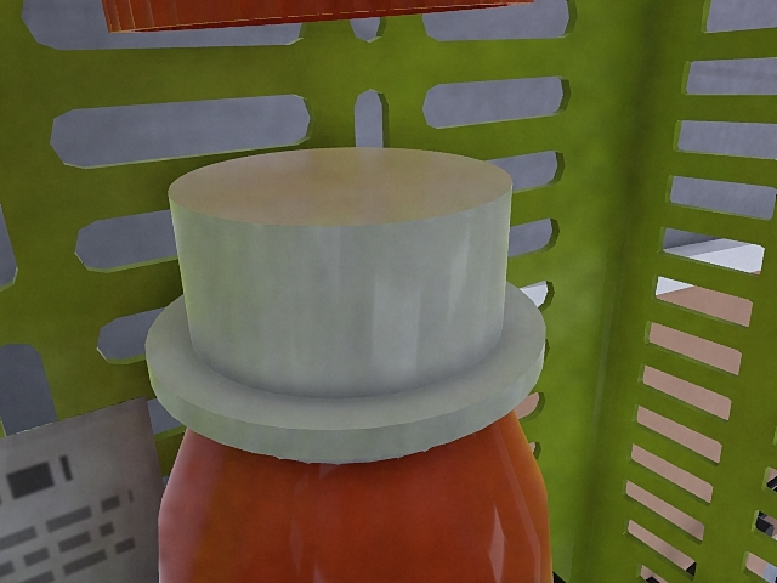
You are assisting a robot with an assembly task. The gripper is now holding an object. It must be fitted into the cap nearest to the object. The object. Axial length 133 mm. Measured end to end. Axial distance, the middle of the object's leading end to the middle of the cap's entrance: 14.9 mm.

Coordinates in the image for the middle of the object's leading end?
(343, 177)

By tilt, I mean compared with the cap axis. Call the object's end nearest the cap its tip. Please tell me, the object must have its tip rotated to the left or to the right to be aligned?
To the left.

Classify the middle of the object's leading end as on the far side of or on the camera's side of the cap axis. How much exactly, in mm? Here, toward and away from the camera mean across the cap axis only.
Can't tell exactly from this view: somewhere between 14.0 mm to the camera's side and 16.0 mm to the far side. I'd look again from closer, or from another side.

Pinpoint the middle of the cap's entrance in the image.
(325, 18)

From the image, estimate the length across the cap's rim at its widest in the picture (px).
380

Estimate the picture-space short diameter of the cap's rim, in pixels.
9

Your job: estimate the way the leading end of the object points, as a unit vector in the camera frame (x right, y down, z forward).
[-0.01, -0.92, -0.39]

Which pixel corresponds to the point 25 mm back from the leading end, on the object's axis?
(351, 387)

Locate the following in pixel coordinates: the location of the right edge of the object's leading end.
(506, 171)
